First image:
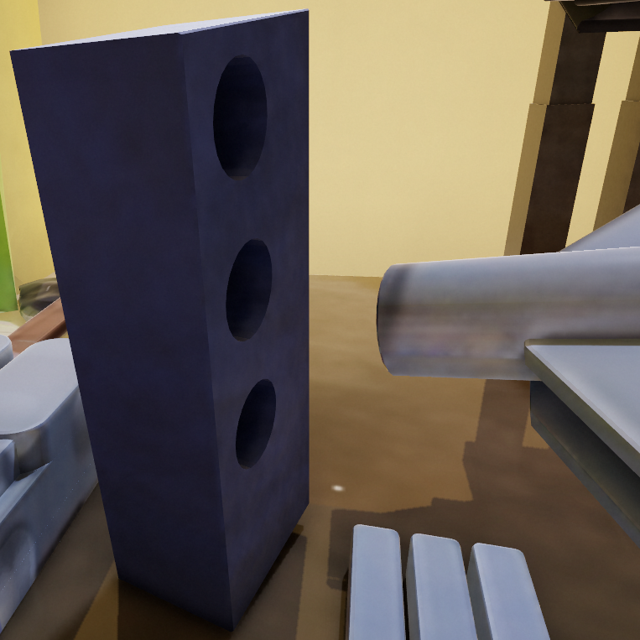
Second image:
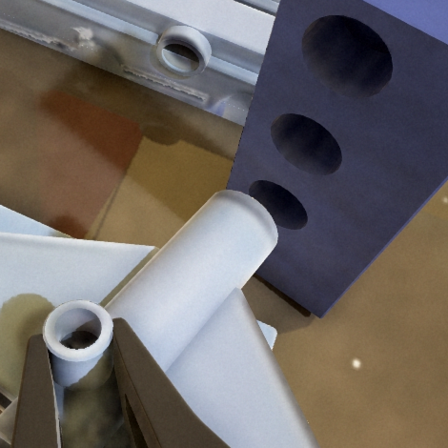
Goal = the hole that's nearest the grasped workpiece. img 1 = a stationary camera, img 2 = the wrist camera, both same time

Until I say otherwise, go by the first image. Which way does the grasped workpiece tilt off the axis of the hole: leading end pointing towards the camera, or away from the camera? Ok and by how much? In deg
away, 5°
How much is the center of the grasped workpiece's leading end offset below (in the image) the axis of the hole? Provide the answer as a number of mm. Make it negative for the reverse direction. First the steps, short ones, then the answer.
Leading end at (393, 320), hole at (250, 290)
Gap along the axis ≈ 32.4 mm
Pushed straight in, it lands at (250, 298)
Its miss has a component of 7.8 px down in the image
Scale that way ≈ 4.3 px/mm
Offset = 7.8 / 4.3 = 1.8 mm
=> 1.8
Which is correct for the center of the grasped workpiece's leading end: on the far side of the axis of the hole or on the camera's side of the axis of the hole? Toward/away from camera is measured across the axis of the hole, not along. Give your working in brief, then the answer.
The first image: leading end at (393, 320), hole at (250, 290)
The second image: leading end at (242, 221), hole at (305, 145)
Let g be the gap along the axis, d the offset away from the first image's camera, and s the offset downward in the first image
s ≈ 1.8 mm
In the first image it looks 29.8 mm out along the axis: 0.91 g + 0.41 d = 29.8
In the second image it looks 0.2 mm across the axis (right is positive): 0.95 d - 0.31 s = 0.2
Solving: g = 32.4 mm, d = 0.8 mm
=> far side
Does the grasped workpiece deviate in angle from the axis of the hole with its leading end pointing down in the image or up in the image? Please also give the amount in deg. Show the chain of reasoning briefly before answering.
Leading end at (393, 320)
30 mm back along its center line: (568, 316)
If it were straight, that would be at (565, 346)
The difference has a component of 29.4 px up in the image
At about 5.65 px/mm, that's 29.4 / 5.65 = 5.2 mm
Its rear end leans asin(5.2 / 30) = 10° that way, so its leading end points down in the image
=> down, 10°
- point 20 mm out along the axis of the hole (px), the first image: (334, 302)
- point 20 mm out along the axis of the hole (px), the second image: (268, 189)
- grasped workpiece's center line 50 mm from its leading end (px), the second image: (136, 342)
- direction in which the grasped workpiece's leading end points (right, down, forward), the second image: [0.62, -0.59, 0.52]
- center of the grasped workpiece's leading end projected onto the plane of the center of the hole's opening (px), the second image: (303, 148)
